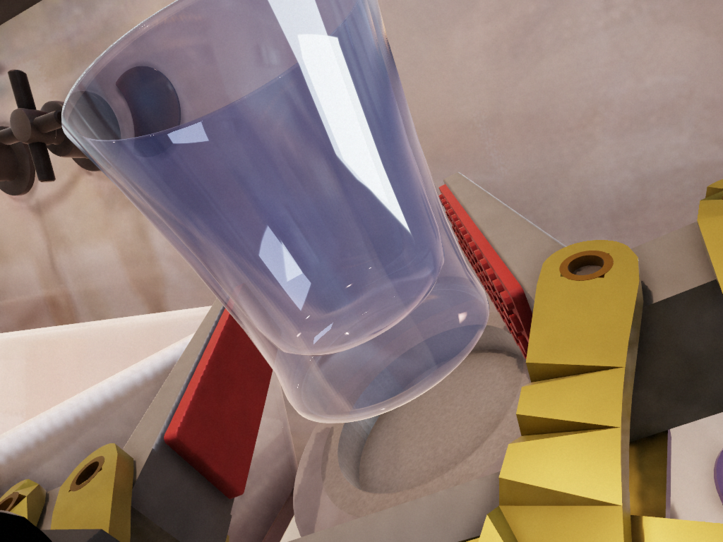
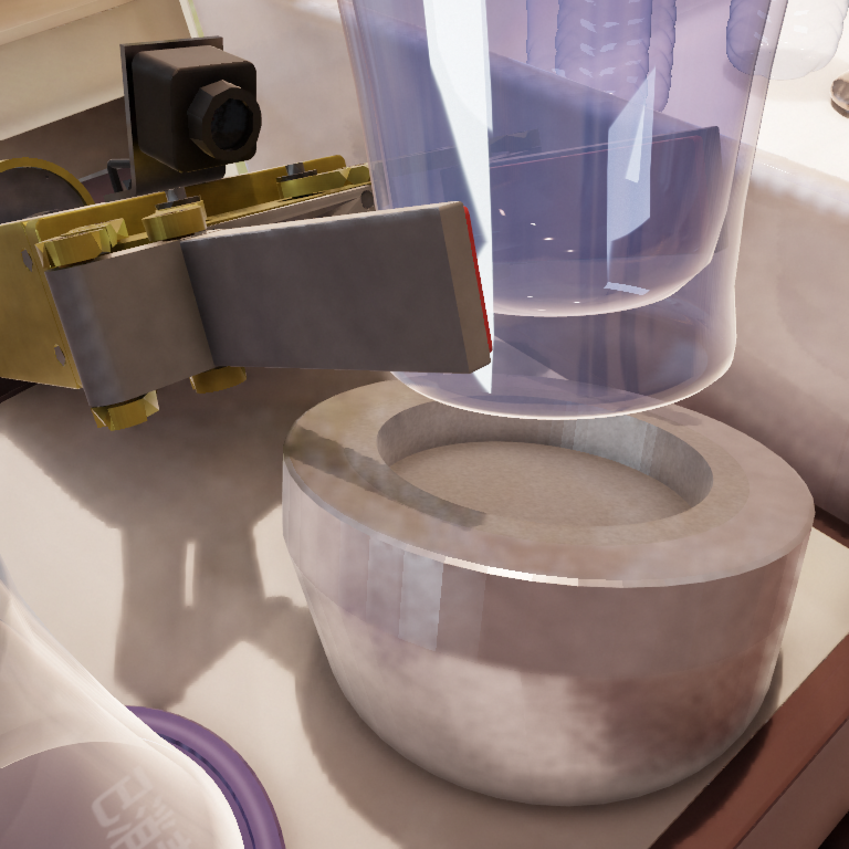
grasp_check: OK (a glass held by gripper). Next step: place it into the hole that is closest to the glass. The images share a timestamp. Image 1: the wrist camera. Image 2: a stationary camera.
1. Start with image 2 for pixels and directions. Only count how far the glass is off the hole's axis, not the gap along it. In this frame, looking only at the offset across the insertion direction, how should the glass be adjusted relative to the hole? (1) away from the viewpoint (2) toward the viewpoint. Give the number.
1
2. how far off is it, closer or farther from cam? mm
closer, 1 mm
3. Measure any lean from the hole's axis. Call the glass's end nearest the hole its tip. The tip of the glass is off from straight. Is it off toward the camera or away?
away
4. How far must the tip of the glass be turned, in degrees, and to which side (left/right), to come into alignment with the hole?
6.4 degrees, left
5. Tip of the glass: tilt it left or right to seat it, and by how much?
Left by 6.4°
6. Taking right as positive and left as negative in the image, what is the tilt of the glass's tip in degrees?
6.4°
